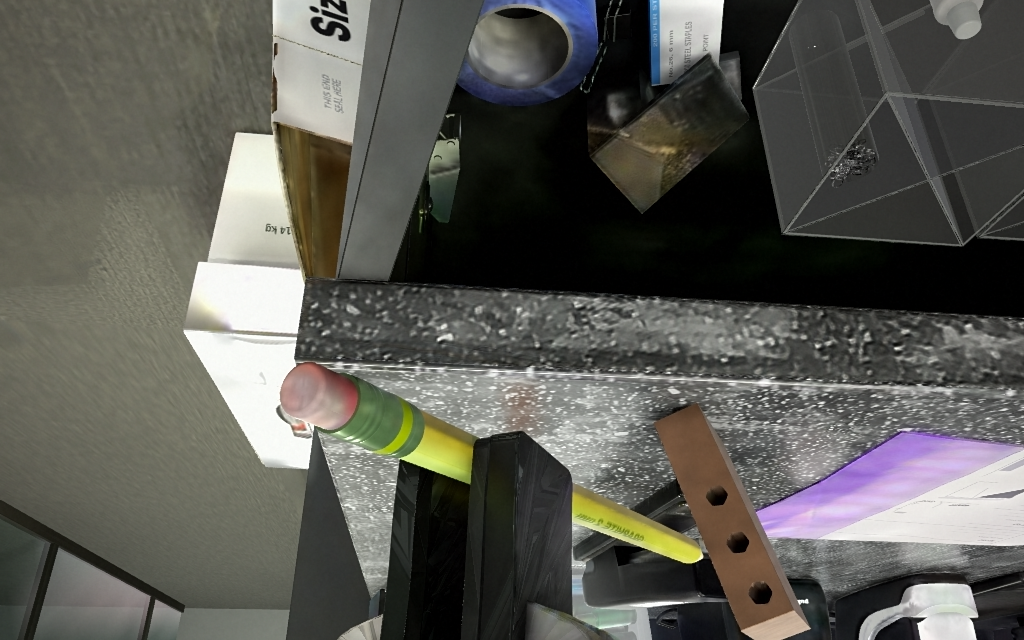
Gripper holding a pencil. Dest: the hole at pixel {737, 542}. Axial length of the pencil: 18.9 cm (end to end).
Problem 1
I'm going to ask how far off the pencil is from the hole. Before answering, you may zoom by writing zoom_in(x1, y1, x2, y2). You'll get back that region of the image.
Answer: zoom_in(650, 500, 790, 640)
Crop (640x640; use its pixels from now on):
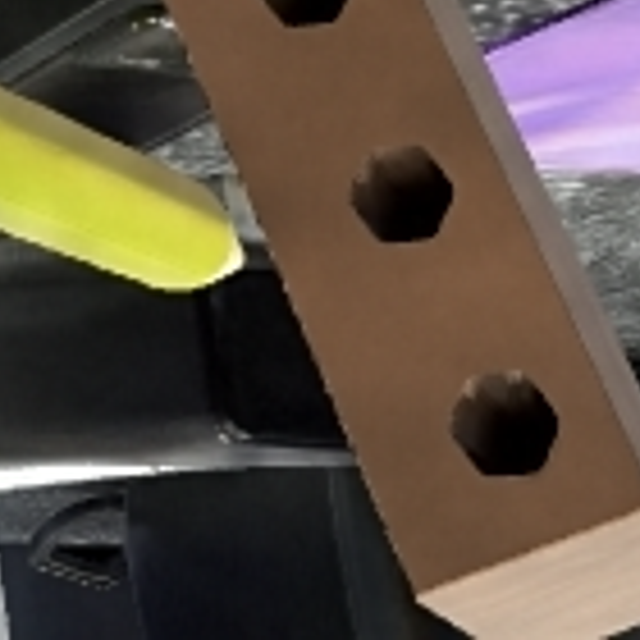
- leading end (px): [242, 261]
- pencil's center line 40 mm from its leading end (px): [77, 190]
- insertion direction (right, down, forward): [0.42, 0.44, 0.80]

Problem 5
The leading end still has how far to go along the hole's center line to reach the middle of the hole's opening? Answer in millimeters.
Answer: Can't tell exactly from nearly end-on: about 30 to 61 mm. A side view would settle it.
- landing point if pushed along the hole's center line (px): [340, 346]

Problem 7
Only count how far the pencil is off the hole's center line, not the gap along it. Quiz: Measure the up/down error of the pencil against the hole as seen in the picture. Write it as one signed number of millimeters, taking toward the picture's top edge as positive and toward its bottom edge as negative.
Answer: -11.0 mm

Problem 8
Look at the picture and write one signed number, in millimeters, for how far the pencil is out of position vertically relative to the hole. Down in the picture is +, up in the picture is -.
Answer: +11.0 mm

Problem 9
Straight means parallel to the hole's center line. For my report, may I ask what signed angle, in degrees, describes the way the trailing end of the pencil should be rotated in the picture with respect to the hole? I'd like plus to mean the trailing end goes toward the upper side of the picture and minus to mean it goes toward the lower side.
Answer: +4.6°

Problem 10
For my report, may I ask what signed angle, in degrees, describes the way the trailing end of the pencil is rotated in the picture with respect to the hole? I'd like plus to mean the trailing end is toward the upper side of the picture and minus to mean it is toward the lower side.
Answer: -4.6°

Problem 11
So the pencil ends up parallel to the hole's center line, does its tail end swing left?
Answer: no
